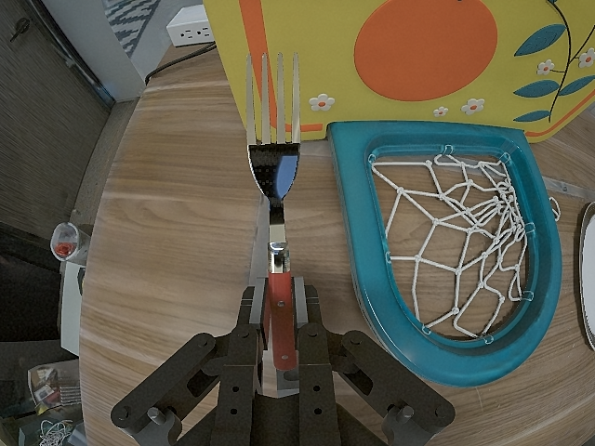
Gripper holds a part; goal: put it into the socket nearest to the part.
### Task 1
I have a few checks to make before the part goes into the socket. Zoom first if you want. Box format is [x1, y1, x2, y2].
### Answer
[250, 310, 350, 410]
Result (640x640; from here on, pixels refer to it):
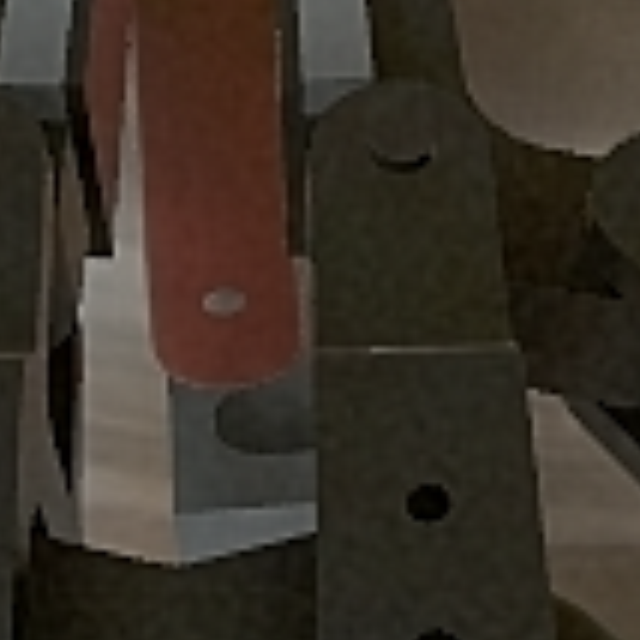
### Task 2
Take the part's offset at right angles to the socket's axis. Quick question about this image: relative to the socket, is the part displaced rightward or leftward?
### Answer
It's displaced leftward.
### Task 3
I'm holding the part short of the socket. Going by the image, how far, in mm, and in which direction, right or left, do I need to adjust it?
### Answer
6.7 mm, right
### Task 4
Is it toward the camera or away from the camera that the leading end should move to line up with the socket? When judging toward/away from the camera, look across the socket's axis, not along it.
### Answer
toward
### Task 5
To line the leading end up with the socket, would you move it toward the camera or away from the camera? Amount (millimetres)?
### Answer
toward, 2.5 mm
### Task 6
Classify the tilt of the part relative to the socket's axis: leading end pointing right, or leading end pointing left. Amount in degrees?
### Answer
left, 1 deg
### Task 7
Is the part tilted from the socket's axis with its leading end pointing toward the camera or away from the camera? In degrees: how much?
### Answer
away, 5 deg
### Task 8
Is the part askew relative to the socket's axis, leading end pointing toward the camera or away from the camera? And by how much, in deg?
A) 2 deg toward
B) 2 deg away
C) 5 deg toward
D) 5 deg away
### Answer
D
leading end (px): (229, 368)
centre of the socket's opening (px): (292, 416)
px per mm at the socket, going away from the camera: 6.3
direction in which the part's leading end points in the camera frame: [0.01, 0.93, 0.37]
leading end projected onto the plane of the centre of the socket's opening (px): (233, 404)
